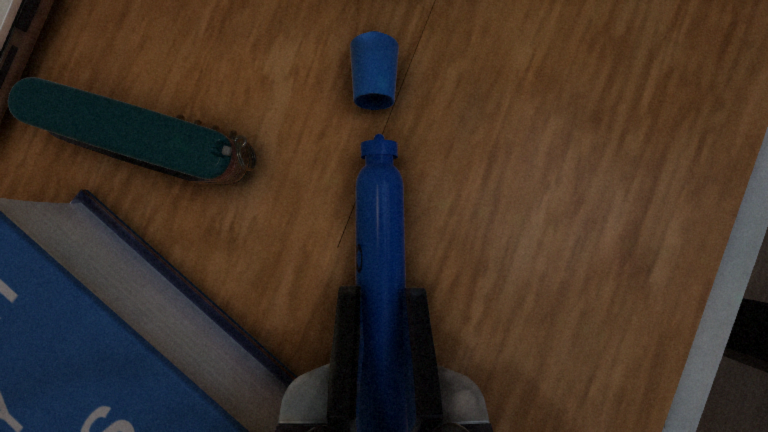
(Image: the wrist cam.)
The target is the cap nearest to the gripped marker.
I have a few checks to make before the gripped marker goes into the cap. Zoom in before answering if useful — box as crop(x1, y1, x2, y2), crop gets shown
crop(270, 60, 500, 290)
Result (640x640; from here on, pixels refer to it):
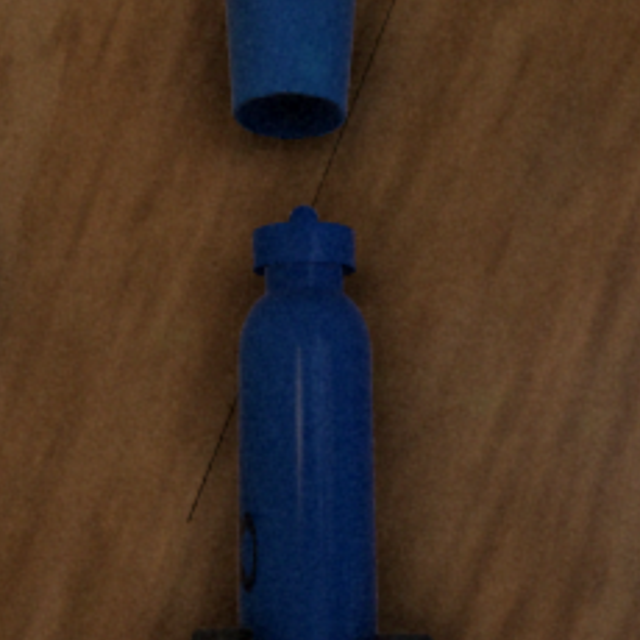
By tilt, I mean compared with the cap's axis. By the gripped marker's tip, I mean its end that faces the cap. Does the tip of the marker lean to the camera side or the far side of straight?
It leans to the camera side, by 4°.
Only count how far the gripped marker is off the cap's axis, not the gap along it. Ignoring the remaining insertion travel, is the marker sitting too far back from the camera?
No.
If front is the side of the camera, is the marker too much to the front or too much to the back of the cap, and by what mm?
Too much to the front, 6.7 mm.
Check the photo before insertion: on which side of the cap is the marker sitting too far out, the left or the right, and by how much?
The right, 1.9 mm
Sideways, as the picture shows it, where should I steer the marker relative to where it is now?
Further left
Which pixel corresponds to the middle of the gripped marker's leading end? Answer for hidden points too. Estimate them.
[303, 205]
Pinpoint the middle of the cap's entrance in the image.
[289, 117]
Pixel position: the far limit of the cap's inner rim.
[290, 138]
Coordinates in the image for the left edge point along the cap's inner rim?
[237, 116]
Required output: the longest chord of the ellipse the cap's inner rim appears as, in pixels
104 px
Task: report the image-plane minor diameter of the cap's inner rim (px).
44 px
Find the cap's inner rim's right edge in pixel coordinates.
[342, 118]
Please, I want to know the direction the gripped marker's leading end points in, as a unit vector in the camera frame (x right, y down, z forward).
[-0.01, -1.00, -0.01]
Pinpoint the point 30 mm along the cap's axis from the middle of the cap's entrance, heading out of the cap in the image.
[288, 339]
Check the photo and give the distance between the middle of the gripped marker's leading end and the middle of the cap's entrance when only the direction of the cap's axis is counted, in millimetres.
14.1 mm
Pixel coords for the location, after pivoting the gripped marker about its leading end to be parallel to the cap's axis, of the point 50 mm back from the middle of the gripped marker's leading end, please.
[301, 606]
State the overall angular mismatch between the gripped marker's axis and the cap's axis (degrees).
4 degrees
